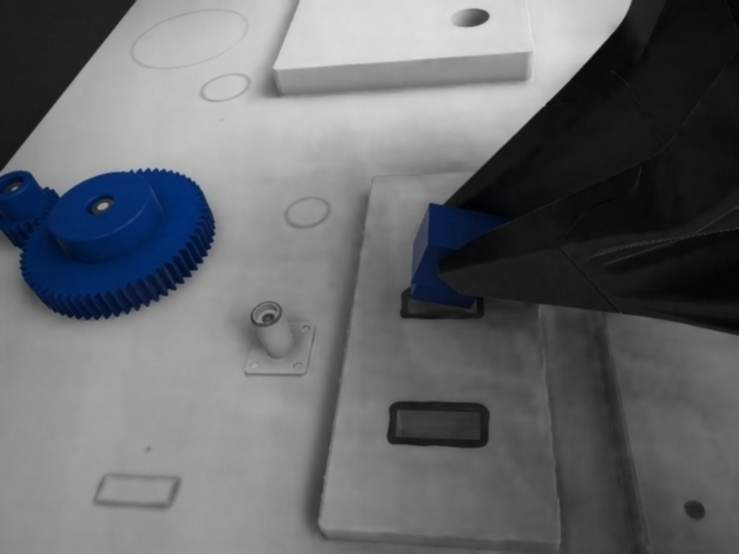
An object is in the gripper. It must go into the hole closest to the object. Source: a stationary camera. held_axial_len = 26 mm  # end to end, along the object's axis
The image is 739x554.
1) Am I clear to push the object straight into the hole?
No. Tilt the object's tail end 18° to the left and 8° further from the camera, pivoting on its leading end. Then slide it straight in.
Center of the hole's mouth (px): [442, 298]
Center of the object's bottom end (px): [440, 290]
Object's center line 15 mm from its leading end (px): [457, 259]
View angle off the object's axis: 36°
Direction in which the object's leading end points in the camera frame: [-0.18, 0.54, 0.82]
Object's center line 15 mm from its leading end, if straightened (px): [437, 252]
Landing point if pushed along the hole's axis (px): [441, 298]
